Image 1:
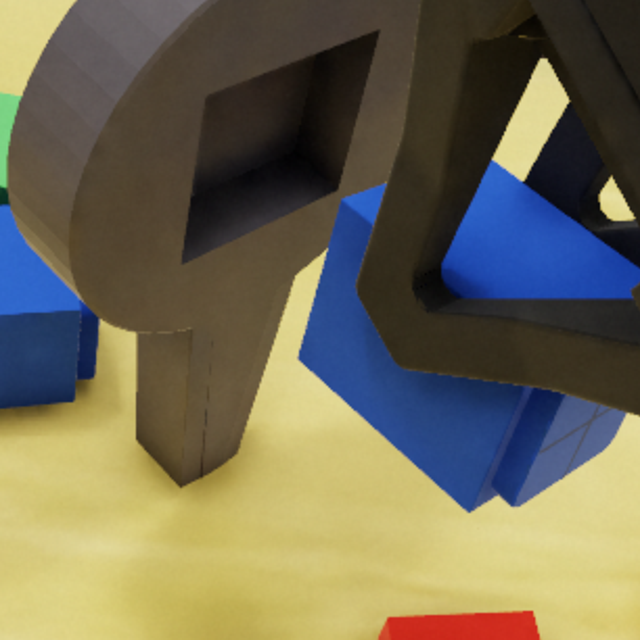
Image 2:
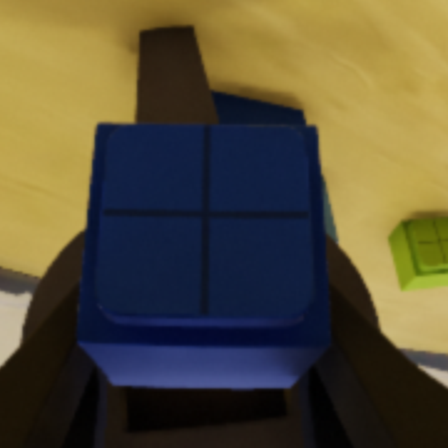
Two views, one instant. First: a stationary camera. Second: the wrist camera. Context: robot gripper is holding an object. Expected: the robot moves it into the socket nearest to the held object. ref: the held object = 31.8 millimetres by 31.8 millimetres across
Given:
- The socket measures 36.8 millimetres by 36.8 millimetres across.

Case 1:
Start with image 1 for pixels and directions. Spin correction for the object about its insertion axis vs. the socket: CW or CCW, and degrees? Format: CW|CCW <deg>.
CCW 7
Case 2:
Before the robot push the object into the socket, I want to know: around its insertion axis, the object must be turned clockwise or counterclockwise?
Counterclockwise
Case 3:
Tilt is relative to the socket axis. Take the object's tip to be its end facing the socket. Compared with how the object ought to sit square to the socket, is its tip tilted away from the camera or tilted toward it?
Away from the camera
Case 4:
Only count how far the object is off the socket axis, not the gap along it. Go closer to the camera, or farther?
Farther.
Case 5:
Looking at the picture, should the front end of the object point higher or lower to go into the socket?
higher
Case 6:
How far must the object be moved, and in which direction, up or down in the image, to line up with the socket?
1 mm up
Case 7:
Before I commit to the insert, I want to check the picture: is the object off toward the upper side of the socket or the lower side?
It's off toward the lower side in the picture.
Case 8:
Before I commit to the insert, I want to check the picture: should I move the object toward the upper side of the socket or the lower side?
Move it toward the upper side in the picture.
